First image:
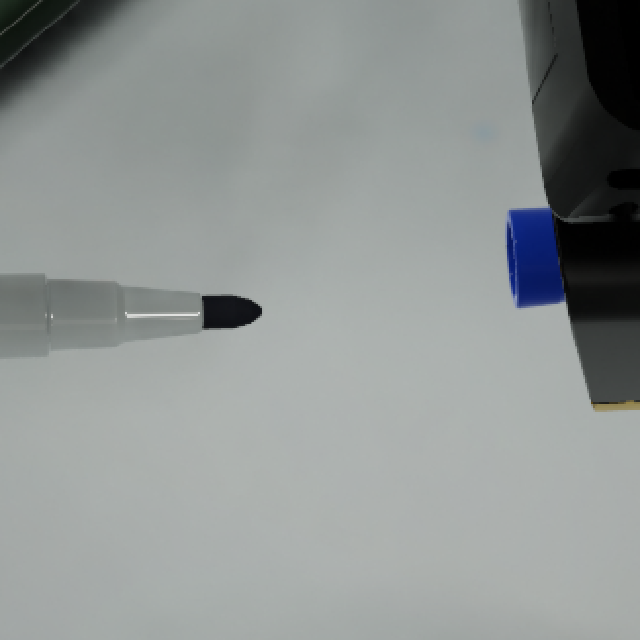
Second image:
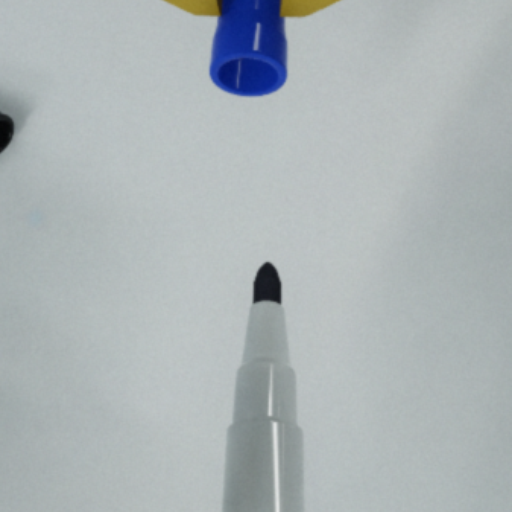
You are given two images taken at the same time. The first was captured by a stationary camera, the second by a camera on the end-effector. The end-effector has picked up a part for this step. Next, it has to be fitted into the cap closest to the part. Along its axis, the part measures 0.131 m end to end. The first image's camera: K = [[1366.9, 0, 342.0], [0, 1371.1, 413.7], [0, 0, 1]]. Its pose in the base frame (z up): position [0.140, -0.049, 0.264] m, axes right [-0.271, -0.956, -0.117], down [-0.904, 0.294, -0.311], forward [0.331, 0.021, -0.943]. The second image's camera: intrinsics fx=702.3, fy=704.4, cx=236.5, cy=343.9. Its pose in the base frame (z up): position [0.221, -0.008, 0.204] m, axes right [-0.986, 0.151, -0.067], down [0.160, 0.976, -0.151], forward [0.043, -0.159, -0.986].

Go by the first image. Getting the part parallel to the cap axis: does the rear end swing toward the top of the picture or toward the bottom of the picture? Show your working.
Leading end at [262, 311]
30 mm back along its center line: [39, 315]
If it were straight, that would be at [48, 331]
The difference has a component of 17.1 px toward the top of the picture
At about 7.39 px/mm, that's 17.1 / 7.39 = 2.3 mm
Its rear end leans asin(2.3 / 30) = 4° that way, so its leading end points toward the bottom of the picture
Answer: Down
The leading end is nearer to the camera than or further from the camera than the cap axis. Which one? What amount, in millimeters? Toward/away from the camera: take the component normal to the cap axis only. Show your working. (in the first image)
The first image: leading end at [262, 311], cap at [511, 259]
The second image: leading end at [267, 263], cap at [248, 76]
Let g be the gap along the axis, d the offset away from the first image's camera, and s the offset downward in the first image
s ≈ 3.8 mm
In the first image it looks 34.6 mm out along the axis: 1.0 g + 0.08 d = 34.6
In the second image it looks 28.4 mm out along the axis: 0.85 g + 0.5 d + 0.17 s = 28.4
Solving: g = 34.9 mm, d = -3.8 mm
Answer: Nearer, 3.8 mm
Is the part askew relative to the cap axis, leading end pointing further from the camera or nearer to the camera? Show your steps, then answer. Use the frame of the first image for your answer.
If it were straight, the part would be seen about 96° from end-on
It's seen about 80° from end-on
Its rear end leans 96 - 80 = 16° nearer to the camera, so its leading end points further from the camera
Answer: Further
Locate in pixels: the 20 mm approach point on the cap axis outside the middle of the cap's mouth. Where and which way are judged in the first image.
[368, 273]
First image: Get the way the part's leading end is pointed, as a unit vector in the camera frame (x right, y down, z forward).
[0.97, -0.04, 0.22]
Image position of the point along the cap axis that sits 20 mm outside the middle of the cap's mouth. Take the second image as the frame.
[242, 182]
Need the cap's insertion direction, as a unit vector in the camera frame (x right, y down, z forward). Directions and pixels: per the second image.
[0.06, -0.98, 0.19]
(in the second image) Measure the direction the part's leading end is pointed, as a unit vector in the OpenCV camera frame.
[0.04, -0.89, 0.45]
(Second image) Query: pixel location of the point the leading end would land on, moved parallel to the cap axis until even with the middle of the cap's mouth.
[277, 69]
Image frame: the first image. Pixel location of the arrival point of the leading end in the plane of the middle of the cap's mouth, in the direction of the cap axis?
[515, 287]
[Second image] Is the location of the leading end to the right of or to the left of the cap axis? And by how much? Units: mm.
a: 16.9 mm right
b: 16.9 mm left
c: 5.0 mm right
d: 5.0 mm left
c
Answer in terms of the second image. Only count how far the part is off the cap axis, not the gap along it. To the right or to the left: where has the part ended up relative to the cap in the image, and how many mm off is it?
To the right, 5.0 mm
